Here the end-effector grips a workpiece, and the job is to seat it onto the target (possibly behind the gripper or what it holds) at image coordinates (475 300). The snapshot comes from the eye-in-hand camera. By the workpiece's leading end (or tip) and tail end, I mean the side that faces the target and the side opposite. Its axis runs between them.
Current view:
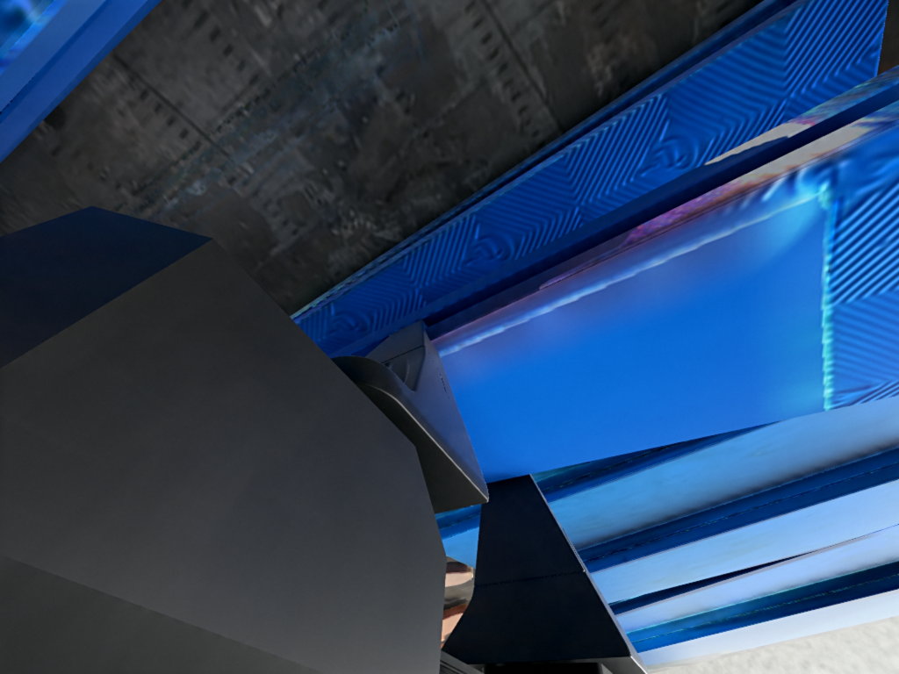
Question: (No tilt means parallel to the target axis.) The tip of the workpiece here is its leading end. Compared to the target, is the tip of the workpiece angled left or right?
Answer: Right.
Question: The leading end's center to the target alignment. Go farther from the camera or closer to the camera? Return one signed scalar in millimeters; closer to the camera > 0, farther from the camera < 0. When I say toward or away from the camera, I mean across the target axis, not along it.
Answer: 19
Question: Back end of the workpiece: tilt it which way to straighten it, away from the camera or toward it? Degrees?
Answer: Toward the camera, 3°
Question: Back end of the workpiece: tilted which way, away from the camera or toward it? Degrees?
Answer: Away from the camera, 3°
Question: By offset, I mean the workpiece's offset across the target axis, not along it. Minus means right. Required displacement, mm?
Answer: -20 mm
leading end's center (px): [433, 378]
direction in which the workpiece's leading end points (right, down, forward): [0.07, -0.61, 0.79]
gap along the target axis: 25 mm
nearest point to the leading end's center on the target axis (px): [482, 333]
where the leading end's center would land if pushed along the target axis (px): [432, 342]
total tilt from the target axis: 7°
